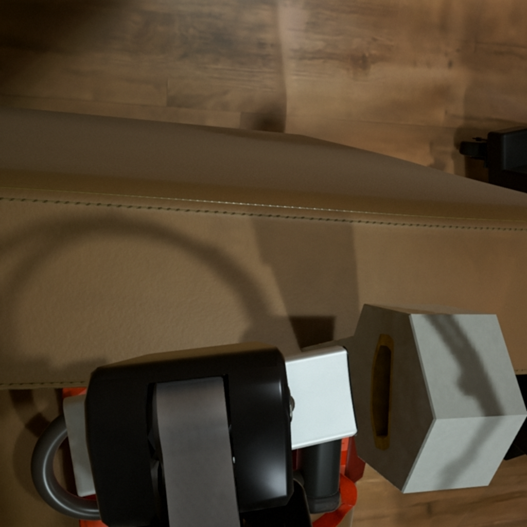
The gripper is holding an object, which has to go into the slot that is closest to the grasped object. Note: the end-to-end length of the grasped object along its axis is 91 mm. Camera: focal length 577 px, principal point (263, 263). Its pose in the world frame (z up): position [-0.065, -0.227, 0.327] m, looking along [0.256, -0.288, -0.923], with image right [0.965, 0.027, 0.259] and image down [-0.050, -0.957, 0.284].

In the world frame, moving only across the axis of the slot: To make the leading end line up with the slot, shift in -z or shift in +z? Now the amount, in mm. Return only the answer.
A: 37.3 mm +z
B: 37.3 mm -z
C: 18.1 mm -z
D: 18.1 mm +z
C
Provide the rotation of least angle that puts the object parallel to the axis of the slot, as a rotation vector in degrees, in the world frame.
[0, 2, -11]
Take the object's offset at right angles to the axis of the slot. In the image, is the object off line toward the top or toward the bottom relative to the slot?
Toward the top
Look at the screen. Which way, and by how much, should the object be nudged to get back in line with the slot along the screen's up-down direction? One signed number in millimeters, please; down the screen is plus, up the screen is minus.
+1.0 mm
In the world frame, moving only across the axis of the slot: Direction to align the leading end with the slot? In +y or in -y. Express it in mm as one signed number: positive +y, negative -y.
-11.3
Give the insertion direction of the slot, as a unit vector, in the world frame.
[1.00, -0.08, 0.00]
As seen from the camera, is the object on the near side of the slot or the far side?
near
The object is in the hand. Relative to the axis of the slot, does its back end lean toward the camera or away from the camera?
away
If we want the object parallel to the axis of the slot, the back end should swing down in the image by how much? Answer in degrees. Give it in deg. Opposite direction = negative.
-9
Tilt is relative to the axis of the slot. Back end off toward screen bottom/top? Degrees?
Toward screen bottom, 9°
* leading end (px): (350, 389)
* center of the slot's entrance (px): (380, 391)
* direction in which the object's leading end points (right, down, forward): [0.97, -0.15, 0.20]
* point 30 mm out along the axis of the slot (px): (306, 394)
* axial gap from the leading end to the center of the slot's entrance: 22.4 mm
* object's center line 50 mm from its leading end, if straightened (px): (202, 394)
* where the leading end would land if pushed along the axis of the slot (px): (409, 387)
